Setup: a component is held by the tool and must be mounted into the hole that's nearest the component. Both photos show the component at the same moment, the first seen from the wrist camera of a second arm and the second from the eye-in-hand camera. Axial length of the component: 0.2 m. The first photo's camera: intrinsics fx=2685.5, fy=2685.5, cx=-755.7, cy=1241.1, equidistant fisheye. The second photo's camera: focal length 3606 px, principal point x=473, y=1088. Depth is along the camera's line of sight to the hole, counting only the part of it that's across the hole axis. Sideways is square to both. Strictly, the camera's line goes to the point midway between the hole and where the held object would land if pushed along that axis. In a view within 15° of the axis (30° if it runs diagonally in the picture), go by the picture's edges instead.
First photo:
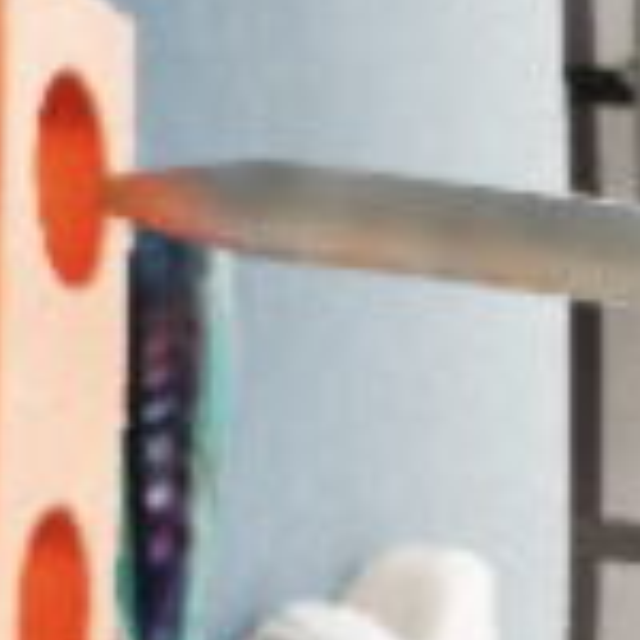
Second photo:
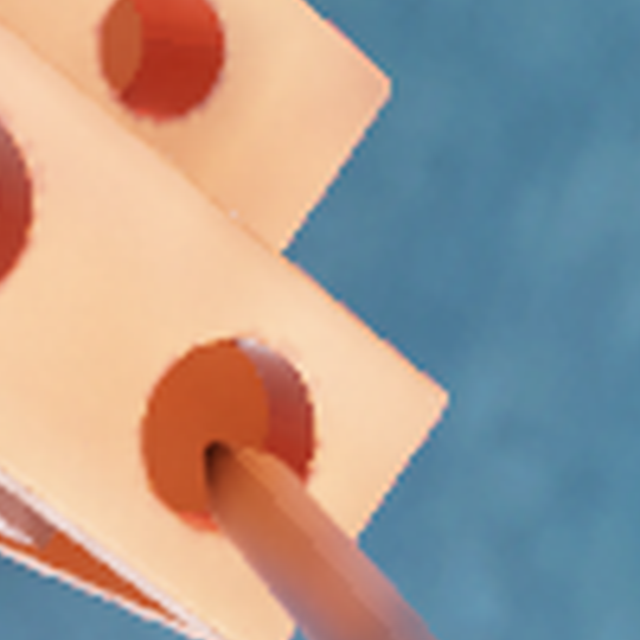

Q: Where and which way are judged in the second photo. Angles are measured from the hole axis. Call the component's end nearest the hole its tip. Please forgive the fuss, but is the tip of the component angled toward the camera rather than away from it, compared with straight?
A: No
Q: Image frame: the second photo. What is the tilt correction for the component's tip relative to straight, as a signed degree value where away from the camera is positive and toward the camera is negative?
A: -6°
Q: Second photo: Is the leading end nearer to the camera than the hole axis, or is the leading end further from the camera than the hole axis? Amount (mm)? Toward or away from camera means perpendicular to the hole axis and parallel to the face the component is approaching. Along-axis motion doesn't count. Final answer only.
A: 1.0 mm nearer
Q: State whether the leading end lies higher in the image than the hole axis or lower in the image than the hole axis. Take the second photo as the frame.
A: Lower
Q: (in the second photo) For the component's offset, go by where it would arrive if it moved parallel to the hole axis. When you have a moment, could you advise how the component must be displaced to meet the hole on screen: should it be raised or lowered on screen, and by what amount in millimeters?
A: Raised, 1.4 mm
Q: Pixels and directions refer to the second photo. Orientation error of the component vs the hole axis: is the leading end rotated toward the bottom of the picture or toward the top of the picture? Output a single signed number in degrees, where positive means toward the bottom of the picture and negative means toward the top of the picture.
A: -12
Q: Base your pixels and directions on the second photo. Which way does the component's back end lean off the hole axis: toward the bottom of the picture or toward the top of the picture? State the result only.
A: Down
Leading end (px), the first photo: x=96, y=193
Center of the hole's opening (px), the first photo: x=74, y=179
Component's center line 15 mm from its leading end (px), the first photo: x=358, y=220
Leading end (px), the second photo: x=216, y=454
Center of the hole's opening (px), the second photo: x=231, y=436
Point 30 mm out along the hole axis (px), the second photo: x=447, y=504
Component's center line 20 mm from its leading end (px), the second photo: x=300, y=553
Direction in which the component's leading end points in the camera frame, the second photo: [-0.31, -0.45, 0.84]
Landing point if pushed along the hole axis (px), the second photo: x=211, y=452
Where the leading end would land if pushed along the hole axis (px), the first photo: x=83, y=193
